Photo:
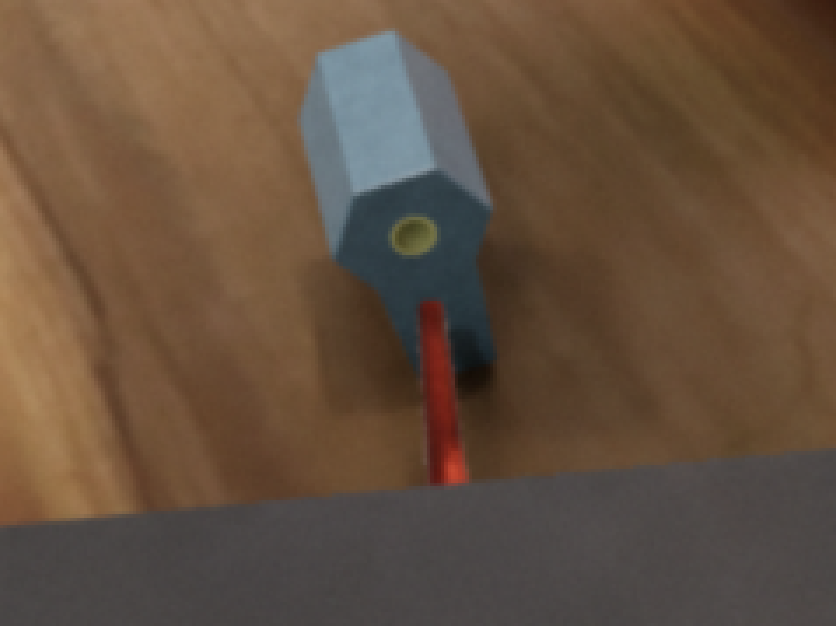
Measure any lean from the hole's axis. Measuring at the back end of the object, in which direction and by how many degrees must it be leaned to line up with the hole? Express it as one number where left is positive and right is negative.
-7.5°
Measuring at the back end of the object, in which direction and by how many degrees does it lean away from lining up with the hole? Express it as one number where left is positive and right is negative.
+7.5°
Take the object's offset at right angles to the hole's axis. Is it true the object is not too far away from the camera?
No
